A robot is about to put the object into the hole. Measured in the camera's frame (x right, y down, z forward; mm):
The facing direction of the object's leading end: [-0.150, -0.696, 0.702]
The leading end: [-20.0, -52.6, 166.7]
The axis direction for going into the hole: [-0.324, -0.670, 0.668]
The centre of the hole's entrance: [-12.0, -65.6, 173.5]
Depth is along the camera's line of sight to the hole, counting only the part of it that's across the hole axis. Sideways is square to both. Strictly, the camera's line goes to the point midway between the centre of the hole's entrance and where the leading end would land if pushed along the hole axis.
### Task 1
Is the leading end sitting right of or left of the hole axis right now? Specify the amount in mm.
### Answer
Left, 13 mm
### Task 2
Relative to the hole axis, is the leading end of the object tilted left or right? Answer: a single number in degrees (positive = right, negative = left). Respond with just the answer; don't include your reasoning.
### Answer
9.2
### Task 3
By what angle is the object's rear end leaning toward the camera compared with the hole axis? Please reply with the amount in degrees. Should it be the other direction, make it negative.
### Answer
4.7
